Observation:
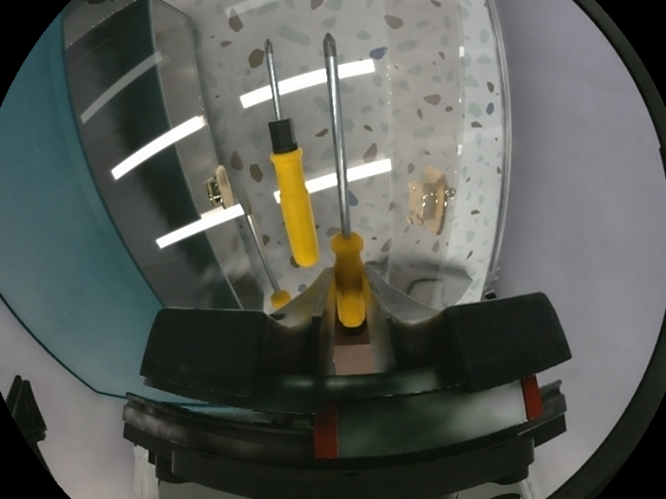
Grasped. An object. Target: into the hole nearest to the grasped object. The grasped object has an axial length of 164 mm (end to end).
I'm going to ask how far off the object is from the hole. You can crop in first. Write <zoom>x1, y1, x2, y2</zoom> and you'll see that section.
<zoom>310, 250, 430, 370</zoom>
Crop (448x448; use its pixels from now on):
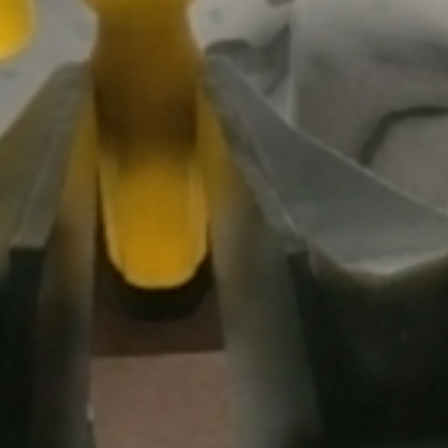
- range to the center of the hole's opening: 17.8 cm
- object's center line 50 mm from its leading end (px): (145, 50)
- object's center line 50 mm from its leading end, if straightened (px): (151, 48)
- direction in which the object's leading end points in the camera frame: [0.09, 0.80, 0.60]
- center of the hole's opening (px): (160, 282)
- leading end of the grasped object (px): (158, 254)
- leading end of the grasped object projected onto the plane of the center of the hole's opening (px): (158, 270)
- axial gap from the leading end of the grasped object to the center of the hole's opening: 4.9 mm

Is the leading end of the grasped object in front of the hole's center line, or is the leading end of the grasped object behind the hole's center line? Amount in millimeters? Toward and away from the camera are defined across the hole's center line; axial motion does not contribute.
behind, 2.8 mm

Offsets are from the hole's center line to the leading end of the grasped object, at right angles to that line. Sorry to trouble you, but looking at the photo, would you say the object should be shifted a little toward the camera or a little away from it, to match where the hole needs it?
toward
